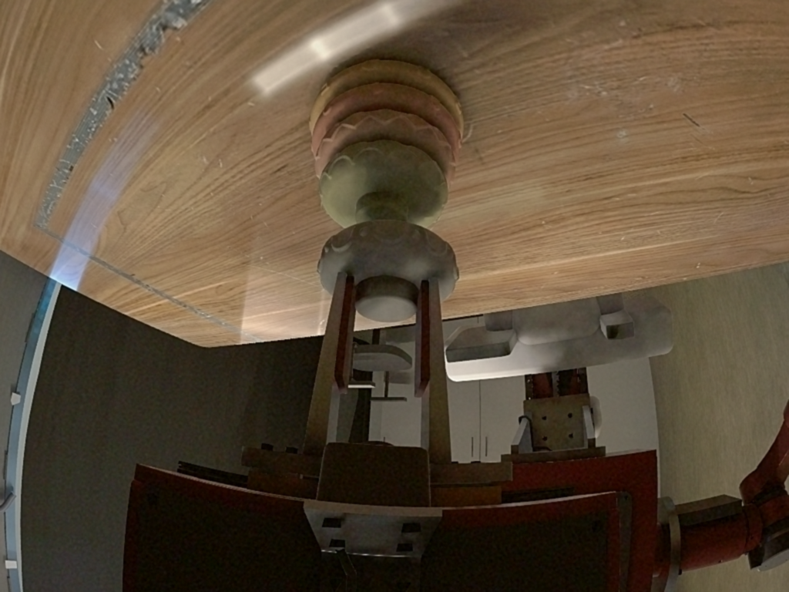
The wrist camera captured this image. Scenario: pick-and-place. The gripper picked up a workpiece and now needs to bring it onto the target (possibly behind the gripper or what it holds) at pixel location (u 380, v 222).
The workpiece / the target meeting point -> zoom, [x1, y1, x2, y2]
[270, 160, 480, 370]
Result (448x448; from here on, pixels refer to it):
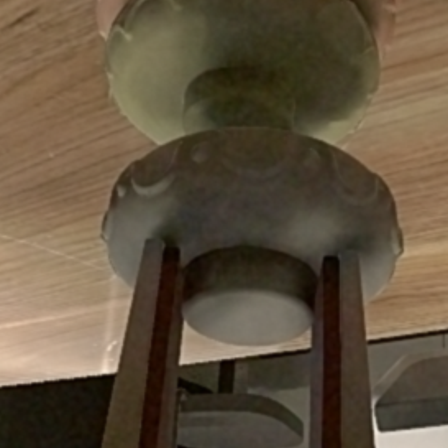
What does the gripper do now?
Swing the workpiece's back end 4.0 degrees further from the camera, pivoting on its leading end. Shift the workpiece 5.1 mm to the left and 4.8 mm further from the camera. Then push it straight on.
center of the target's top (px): [236, 132]
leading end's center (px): [254, 207]
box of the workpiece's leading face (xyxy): [124, 120, 385, 272]
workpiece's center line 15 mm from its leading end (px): [250, 268]
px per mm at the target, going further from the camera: 2.6
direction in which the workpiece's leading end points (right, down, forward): [0.04, -0.88, 0.48]
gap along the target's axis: 22.6 mm
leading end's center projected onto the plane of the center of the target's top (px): [259, 121]
